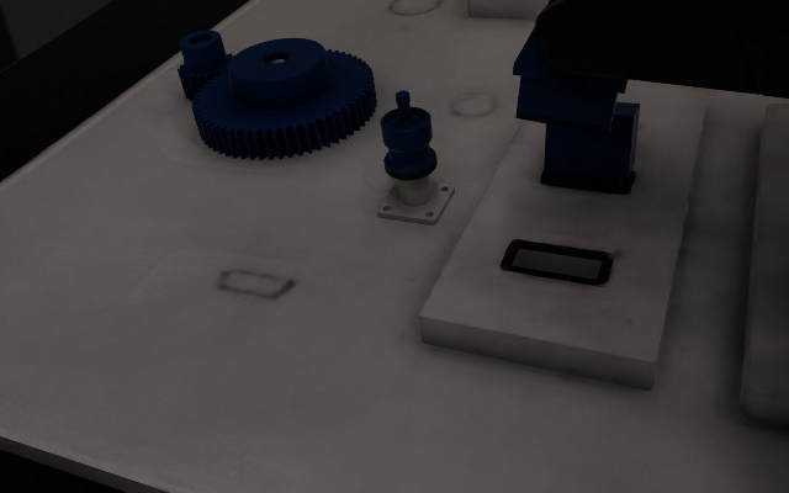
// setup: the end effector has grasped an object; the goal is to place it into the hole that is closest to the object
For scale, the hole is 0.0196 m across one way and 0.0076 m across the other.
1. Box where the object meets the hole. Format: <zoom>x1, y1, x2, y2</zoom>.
<zoom>450, 40, 760, 350</zoom>
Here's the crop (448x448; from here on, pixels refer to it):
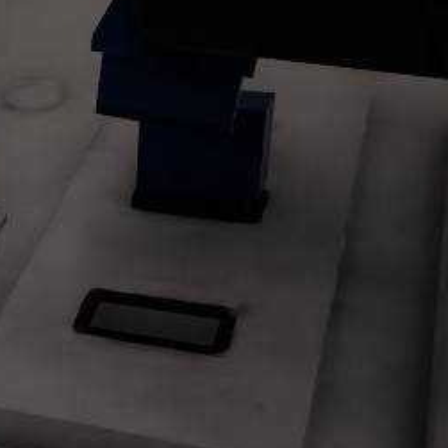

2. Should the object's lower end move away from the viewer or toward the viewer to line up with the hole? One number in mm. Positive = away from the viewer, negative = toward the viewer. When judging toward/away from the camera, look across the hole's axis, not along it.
-2.5

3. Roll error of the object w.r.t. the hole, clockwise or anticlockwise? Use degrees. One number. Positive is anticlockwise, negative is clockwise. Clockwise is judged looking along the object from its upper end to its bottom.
1.6

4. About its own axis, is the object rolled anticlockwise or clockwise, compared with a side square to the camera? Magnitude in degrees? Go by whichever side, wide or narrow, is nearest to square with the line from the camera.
6.3° clockwise

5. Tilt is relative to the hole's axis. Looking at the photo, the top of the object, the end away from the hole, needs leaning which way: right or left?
left

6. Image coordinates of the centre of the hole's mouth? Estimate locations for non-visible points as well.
(154, 321)

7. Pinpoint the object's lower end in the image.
(165, 114)

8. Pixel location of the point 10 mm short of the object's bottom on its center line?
(176, 48)

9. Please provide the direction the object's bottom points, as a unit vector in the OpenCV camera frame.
[-0.01, 0.78, 0.63]

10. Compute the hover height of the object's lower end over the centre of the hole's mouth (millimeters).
35.2

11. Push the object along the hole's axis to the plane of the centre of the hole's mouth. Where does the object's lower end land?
(160, 311)

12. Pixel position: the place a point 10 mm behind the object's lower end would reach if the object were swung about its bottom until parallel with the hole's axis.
(166, 48)
